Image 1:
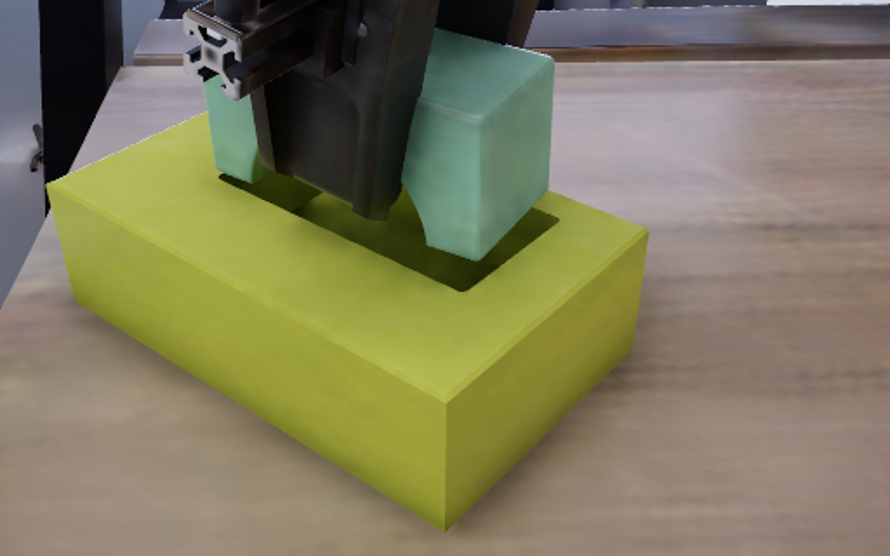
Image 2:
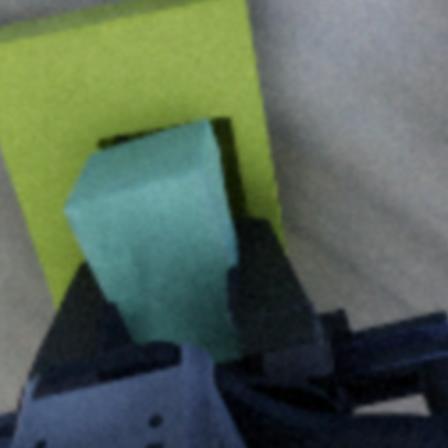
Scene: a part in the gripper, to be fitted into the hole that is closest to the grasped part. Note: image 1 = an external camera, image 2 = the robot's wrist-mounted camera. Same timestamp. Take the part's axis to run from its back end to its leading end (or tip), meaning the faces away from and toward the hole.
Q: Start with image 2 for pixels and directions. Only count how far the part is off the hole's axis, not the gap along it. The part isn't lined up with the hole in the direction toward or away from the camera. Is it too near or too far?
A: Too near
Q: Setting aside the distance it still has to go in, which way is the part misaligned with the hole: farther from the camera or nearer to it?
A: Nearer
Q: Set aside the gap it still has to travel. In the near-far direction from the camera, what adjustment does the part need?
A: Move it farther from the camera.
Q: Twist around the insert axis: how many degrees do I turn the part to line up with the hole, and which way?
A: 8°, clockwise
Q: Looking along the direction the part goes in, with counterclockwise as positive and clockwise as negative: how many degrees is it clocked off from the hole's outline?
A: 8°
